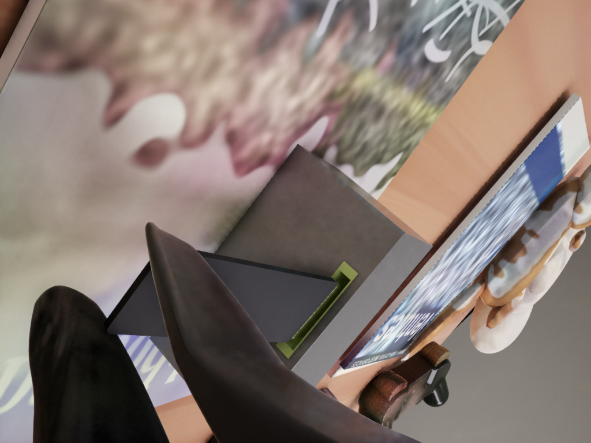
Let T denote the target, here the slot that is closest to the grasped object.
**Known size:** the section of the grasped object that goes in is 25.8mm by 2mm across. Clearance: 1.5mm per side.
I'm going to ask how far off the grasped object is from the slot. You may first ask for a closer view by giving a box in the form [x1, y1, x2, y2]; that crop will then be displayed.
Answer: [50, 133, 360, 443]
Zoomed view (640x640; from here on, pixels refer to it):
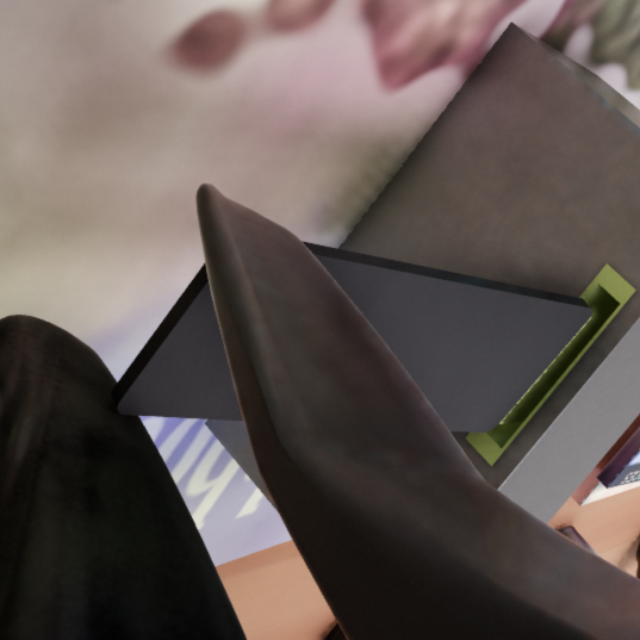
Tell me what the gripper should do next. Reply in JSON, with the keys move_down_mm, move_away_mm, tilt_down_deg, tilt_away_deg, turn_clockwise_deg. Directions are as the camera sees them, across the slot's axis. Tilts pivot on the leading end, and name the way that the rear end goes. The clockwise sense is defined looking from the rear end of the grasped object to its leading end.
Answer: {"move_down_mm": -0.2, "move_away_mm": -0.1, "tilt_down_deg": 4, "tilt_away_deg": -13, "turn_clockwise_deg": -4}
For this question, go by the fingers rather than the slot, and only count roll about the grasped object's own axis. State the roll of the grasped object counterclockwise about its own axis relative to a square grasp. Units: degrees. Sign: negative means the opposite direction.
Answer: 1.2
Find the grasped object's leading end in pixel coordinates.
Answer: x=540, y=367
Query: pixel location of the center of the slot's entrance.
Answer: x=548, y=365
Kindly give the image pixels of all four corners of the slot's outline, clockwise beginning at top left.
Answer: x=596, y=281, x=620, y=303, x=501, y=448, x=479, y=425
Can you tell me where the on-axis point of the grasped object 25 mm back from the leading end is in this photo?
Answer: x=429, y=354
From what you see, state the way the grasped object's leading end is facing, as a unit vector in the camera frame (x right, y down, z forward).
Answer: [0.61, 0.19, 0.77]
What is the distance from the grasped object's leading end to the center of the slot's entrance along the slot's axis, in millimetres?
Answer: 2.7
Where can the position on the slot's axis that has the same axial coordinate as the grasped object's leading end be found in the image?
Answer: x=541, y=365
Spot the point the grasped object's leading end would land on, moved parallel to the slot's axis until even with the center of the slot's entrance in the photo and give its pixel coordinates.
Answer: x=547, y=367
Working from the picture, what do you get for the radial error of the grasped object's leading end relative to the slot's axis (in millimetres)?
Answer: 0.3
